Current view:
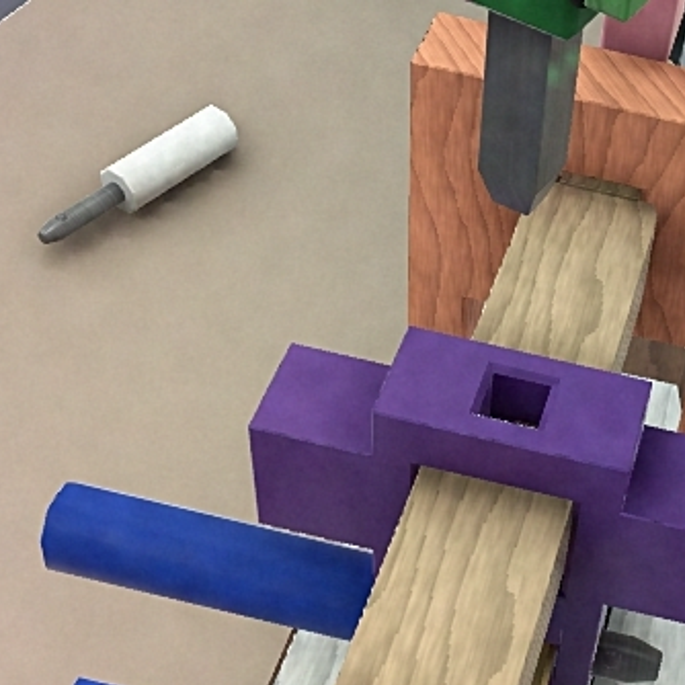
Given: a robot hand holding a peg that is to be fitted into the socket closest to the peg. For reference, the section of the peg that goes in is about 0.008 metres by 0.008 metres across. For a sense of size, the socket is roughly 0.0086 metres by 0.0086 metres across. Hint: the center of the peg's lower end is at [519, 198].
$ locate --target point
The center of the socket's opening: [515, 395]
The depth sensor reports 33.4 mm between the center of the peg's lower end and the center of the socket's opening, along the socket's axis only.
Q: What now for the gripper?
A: Twist the peg 15.7° counterclockwise, as seen from its tail end. Move the peg 1.8 mm right and 1.0 mm closer to the camera. Then push it straight in.
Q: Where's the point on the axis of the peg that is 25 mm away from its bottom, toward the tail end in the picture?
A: [536, 16]
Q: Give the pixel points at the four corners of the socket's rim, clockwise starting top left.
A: [491, 365], [555, 380], [540, 426], [474, 411]
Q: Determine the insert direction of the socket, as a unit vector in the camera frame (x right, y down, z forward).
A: [-0.12, 0.64, 0.76]
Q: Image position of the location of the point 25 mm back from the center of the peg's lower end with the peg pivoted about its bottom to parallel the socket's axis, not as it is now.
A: [535, 16]
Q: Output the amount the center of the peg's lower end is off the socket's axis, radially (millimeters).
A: 2.1 mm
